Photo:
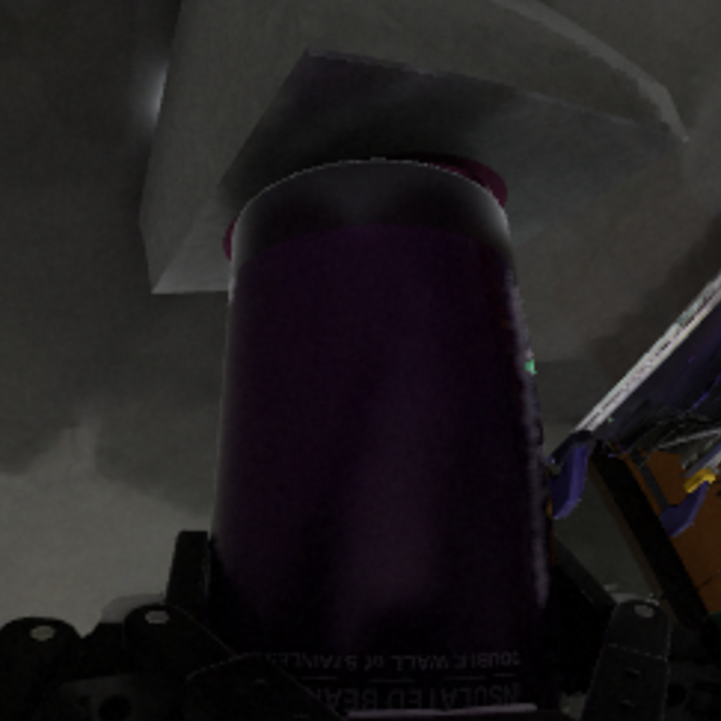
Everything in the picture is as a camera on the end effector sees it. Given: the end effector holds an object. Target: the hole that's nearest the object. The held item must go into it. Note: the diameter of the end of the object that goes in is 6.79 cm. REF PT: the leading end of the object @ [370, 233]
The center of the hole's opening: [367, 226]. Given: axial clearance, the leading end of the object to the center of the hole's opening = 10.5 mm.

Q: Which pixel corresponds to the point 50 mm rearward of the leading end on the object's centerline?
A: [379, 432]
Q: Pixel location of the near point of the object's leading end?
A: [354, 156]
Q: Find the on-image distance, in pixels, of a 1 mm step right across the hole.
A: 3.6
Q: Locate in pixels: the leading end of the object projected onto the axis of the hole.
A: [375, 261]
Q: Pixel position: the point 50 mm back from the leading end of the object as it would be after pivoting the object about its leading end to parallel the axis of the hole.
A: [414, 434]
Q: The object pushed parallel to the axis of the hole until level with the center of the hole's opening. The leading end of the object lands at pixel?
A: [361, 195]
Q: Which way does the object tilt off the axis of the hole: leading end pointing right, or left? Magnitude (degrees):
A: right, 9°
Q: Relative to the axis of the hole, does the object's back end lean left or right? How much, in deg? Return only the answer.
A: left, 9°
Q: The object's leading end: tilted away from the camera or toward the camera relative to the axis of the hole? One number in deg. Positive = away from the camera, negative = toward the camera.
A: +7
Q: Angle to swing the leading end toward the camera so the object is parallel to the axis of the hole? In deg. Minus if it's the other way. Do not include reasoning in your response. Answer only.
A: +7
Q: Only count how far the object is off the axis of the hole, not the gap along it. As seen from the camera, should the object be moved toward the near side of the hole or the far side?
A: far
